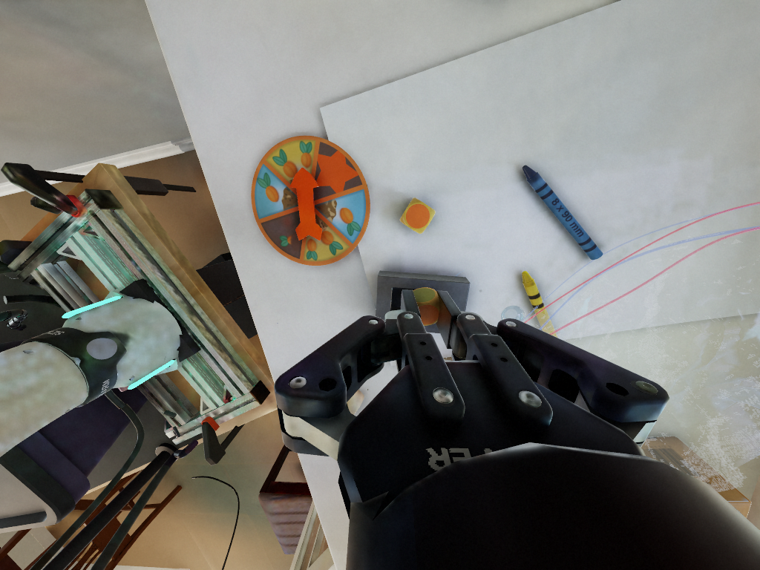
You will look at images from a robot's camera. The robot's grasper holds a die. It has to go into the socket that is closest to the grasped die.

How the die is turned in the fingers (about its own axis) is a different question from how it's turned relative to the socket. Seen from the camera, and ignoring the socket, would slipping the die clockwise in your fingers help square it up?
Yes
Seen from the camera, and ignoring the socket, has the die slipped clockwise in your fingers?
No
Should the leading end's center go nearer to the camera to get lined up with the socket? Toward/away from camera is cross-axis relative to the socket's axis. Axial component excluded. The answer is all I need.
no
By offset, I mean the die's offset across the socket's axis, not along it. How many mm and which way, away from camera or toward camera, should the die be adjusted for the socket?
6.7 mm away from the camera.
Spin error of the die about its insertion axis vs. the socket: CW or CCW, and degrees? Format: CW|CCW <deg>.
CCW 13
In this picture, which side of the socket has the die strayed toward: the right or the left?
It has strayed toward the right.
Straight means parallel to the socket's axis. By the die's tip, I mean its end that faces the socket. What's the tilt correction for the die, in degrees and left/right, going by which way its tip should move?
5° right
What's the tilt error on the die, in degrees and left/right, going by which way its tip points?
5° left
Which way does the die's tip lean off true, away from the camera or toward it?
Toward
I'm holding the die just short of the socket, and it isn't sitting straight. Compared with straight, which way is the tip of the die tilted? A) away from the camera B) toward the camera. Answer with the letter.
B
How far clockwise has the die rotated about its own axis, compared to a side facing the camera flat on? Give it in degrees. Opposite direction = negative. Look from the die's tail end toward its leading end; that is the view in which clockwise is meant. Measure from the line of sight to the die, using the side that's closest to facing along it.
+6
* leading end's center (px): [422, 298]
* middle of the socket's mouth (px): [404, 301]
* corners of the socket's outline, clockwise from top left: [391, 287], [419, 289], [416, 314], [390, 312]
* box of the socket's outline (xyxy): [390, 287, 419, 314]
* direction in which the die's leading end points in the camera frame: [0.00, -0.52, 0.86]
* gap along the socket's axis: 13.5 mm
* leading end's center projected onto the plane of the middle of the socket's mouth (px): [421, 292]
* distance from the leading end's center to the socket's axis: 15.0 mm
